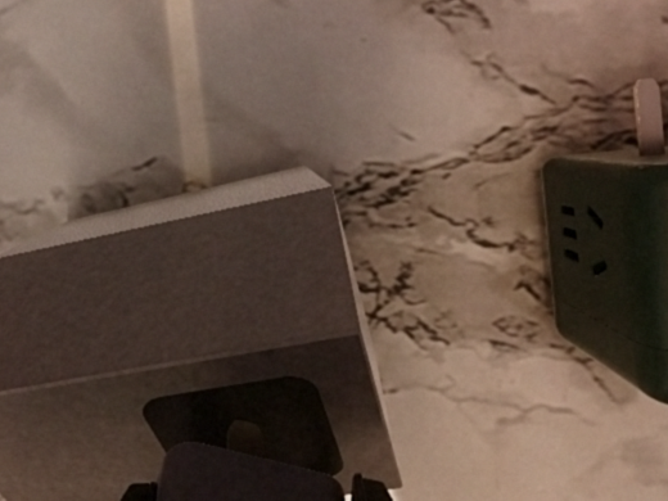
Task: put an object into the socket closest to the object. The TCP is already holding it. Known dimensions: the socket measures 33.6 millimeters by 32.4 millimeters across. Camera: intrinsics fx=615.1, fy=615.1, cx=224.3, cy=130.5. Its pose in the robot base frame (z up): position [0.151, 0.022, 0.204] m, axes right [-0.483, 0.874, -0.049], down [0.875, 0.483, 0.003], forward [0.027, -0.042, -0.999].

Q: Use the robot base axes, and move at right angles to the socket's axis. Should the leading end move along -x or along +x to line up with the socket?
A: +x
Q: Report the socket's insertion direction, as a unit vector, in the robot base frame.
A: [-0.46, -0.28, -0.84]
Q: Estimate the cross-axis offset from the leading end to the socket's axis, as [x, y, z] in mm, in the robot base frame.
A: [2.1, 3.4, -2.3]
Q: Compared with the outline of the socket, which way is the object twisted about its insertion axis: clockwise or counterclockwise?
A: It's twisted clockwise.
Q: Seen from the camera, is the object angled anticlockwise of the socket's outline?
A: No
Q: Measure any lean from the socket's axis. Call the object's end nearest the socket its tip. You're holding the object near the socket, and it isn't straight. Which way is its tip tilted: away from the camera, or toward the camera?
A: away
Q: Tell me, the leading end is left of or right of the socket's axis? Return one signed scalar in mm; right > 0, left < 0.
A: -2.0
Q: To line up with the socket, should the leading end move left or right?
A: Right
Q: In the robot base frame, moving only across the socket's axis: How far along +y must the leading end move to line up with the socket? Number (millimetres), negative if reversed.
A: 3.4
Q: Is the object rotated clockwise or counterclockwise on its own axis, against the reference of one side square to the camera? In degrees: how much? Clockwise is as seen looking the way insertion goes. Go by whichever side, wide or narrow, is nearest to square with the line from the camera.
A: 16° clockwise
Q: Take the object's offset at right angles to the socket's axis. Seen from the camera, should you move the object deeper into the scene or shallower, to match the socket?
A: Deeper
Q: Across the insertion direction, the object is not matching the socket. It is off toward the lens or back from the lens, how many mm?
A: Toward the lens, 4.1 mm.
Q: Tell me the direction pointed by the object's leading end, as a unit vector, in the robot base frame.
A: [-0.20, -0.15, -0.97]
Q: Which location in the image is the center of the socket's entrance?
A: (246, 440)
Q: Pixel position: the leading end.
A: (235, 453)
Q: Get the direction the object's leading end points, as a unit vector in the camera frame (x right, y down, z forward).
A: [0.02, -0.25, 0.97]
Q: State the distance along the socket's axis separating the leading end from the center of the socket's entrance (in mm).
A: 4.9
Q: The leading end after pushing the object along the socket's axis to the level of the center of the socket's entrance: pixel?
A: (235, 427)
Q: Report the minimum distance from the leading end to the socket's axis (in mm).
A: 4.6
